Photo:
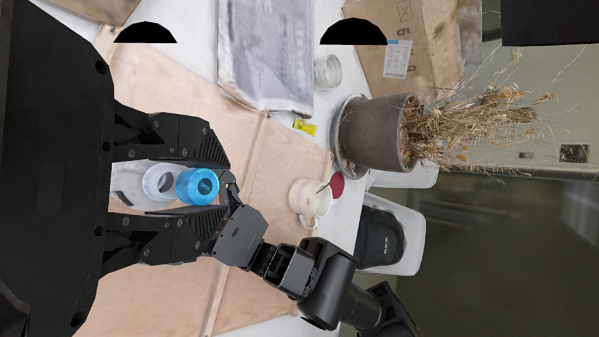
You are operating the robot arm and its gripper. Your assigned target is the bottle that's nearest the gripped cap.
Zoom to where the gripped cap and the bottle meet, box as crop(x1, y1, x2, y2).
crop(130, 140, 230, 240)
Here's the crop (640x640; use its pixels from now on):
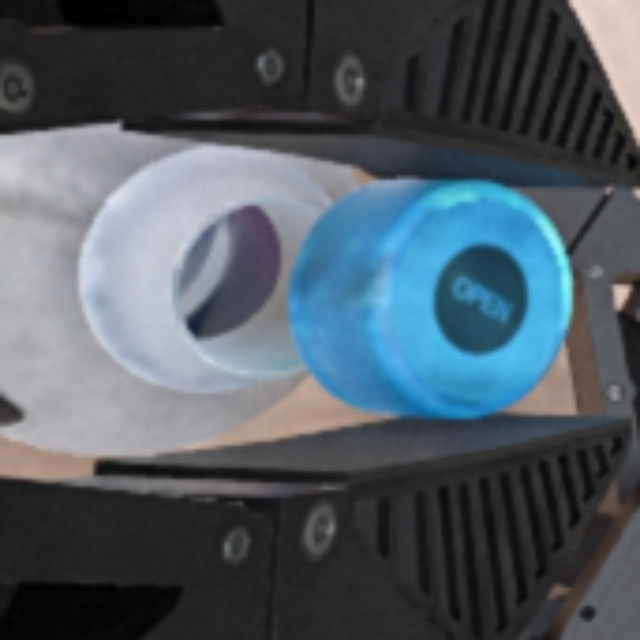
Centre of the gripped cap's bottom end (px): (398, 296)
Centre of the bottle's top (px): (270, 284)
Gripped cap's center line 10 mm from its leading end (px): (446, 297)
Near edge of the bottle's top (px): (169, 255)
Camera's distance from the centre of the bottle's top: 22.5 cm
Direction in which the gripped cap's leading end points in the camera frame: [-0.86, 0.01, 0.52]
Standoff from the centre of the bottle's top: 7.6 mm
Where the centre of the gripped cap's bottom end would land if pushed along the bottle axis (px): (371, 288)
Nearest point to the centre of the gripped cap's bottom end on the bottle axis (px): (295, 292)
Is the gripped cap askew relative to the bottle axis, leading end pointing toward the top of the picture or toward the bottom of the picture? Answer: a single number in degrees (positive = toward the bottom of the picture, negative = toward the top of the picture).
8.5
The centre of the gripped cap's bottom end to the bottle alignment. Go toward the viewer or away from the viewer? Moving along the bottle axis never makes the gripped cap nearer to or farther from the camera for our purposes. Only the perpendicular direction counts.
Toward
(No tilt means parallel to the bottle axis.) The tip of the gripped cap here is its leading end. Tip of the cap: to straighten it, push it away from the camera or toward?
Away
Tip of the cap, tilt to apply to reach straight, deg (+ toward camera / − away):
-7.0°
